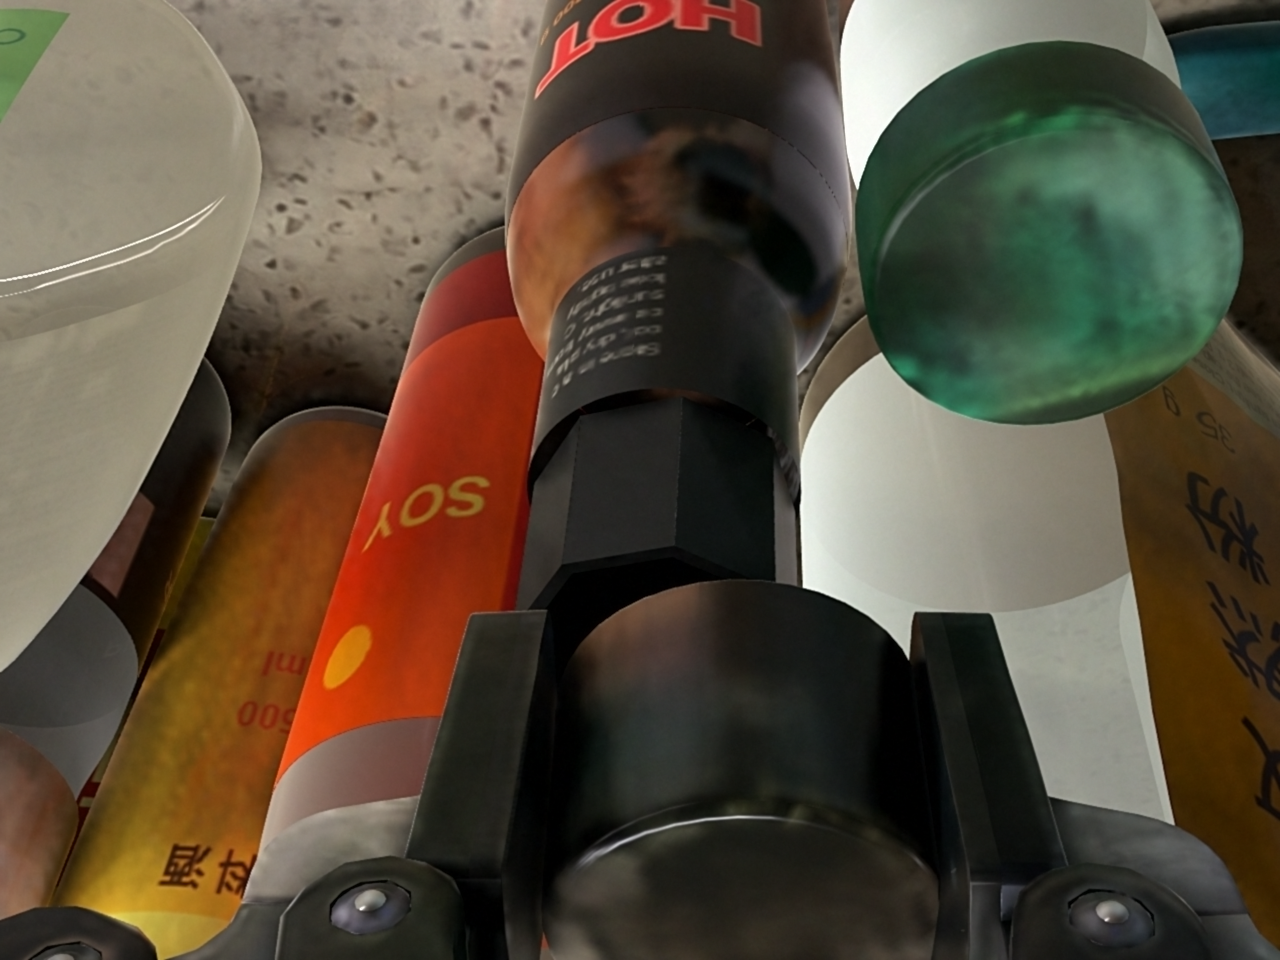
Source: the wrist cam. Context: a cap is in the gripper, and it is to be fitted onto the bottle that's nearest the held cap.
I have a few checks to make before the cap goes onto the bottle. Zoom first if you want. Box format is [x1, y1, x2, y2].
[350, 280, 1030, 960]
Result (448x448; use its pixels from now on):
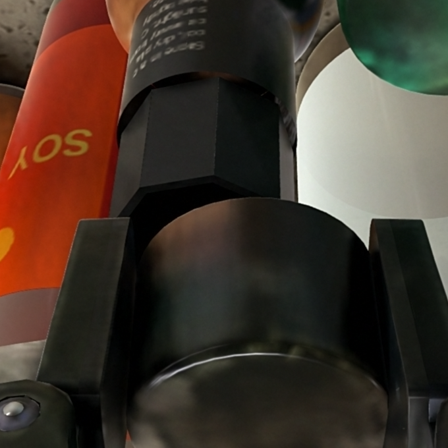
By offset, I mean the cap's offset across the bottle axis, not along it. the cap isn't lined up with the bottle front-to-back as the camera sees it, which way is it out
forward, toward the camera
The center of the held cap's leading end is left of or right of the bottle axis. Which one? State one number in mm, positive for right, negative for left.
8
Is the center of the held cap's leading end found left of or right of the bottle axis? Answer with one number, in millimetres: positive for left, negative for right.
-8
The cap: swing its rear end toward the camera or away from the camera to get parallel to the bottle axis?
away
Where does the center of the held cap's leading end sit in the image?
[255, 282]
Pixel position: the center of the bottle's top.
[201, 241]
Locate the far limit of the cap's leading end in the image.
[250, 356]
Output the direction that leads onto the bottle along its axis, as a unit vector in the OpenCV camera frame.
[0.05, -0.67, 0.74]
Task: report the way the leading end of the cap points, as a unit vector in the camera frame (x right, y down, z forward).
[0.03, -0.64, 0.77]
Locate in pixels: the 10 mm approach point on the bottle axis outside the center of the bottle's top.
[198, 294]
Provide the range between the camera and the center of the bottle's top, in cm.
14.8 cm
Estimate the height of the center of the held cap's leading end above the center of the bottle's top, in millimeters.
8 mm
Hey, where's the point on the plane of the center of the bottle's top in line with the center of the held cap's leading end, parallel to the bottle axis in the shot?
[255, 240]
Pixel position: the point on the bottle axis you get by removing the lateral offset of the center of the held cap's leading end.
[199, 283]
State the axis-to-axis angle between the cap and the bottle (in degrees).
3 deg
